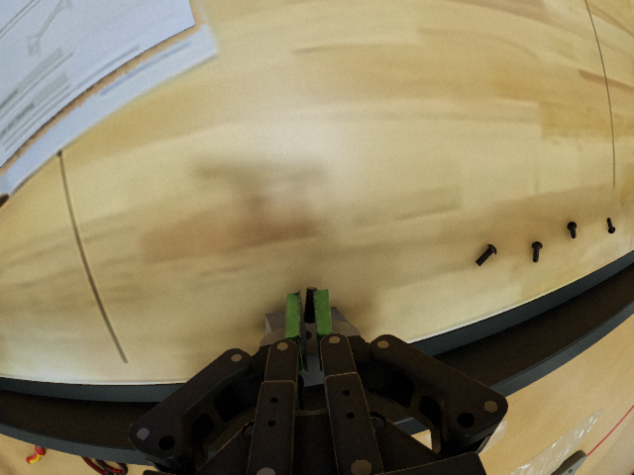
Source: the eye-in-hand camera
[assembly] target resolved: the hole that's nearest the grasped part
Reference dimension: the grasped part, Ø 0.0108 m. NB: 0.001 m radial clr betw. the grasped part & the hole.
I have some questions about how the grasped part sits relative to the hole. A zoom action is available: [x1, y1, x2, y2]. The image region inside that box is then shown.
[250, 270, 360, 380]
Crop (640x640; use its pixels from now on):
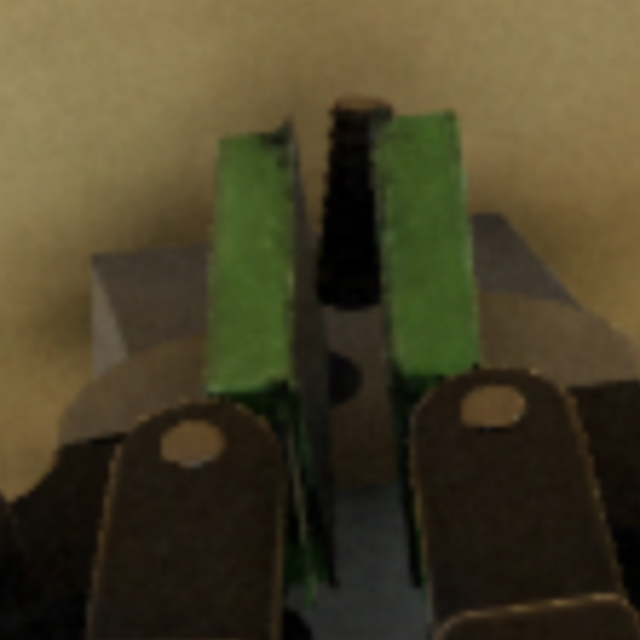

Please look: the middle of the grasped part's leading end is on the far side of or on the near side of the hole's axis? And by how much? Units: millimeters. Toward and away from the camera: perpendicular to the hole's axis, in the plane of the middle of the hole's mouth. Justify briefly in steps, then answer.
Leading end at (346, 299), hole at (300, 377)
Gap along the axis ≈ 13.6 mm
Pushed straight in, it lands at (341, 419)
Its miss has a component of 40.5 px to the near side
Scale that way ≈ 5.44 px/mm
Offset = 40.5 / 5.44 = 7.4 mm
So: near side, 7.4 mm

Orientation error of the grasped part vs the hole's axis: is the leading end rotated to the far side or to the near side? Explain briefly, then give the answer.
Leading end at (346, 299)
10 mm back along its center line: (354, 200)
If it were straight, that would be at (350, 205)
The difference has a component of 6.1 px to the far side
At about 4.88 px/mm, that's 6.1 / 4.88 = 1.2 mm
Its back end leans asin(1.2 / 10) = 7° that way, so its leading end points to the near side
So: near side

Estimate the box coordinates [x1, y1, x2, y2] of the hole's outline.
[238, 344, 362, 411]

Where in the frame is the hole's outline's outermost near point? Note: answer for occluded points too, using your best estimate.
(298, 411)

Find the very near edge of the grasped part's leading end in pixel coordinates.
(346, 319)

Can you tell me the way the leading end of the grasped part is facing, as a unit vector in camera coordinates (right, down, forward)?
[-0.08, 0.99, 0.11]

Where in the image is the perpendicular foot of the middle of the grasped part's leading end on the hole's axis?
(303, 260)
